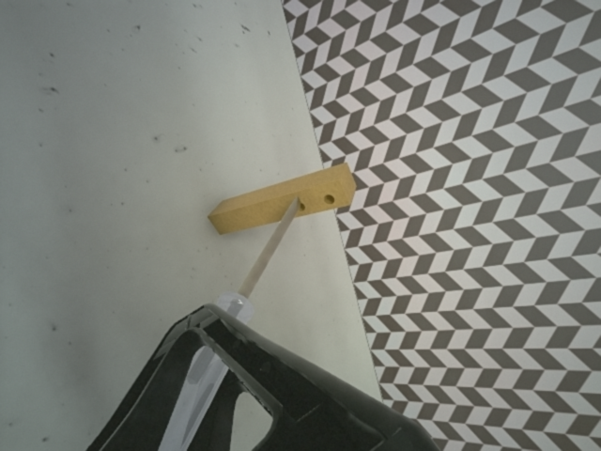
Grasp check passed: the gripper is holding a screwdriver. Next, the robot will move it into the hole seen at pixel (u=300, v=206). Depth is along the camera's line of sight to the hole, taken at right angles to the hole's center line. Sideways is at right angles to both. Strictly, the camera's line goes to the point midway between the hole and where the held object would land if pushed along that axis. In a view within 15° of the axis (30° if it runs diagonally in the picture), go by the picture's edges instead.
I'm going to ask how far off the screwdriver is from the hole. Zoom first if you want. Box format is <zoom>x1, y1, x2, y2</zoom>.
<zoom>230, 160, 330, 260</zoom>
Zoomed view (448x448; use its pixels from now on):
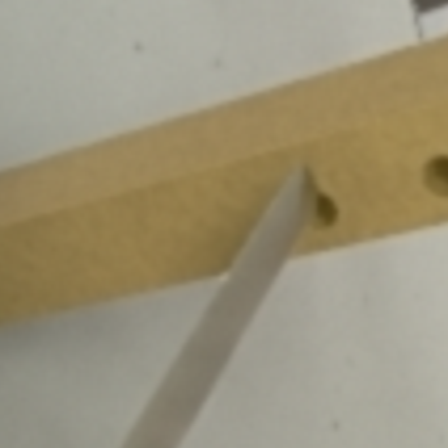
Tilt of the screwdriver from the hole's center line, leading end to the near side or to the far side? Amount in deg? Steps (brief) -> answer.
If it were straight, the screwdriver would be seen about 37° from end-on
It's seen about 37° from end-on
Its back end leans 37 - 37 = 0°
Final answer: 0°
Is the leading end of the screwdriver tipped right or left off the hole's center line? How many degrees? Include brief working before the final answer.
Leading end at (311, 177)
30 mm back along its center line: (220, 328)
If it were straight, that would be at (221, 328)
The difference has a component of 0.6 px left
At about 9.76 px/mm, that's 0.6 / 9.76 = 0.1 mm
Its back end leans asin(0.1 / 30) = 0° that way
Final answer: 0°
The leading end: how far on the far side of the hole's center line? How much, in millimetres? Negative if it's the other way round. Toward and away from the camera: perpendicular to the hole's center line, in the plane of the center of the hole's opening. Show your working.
Leading end at (311, 177), hole at (315, 209)
Gap along the axis ≈ 2.8 mm
Pushed straight in, it lands at (318, 165)
Its miss has a component of 39.8 px to the near side
Scale that way ≈ 6.47 px/mm
Offset = 39.8 / 6.47 = 6.2 mm
Final answer: -6.2
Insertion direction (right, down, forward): [0.30, -0.59, 0.75]
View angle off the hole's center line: 38°
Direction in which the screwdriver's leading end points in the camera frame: [0.31, -0.59, 0.75]
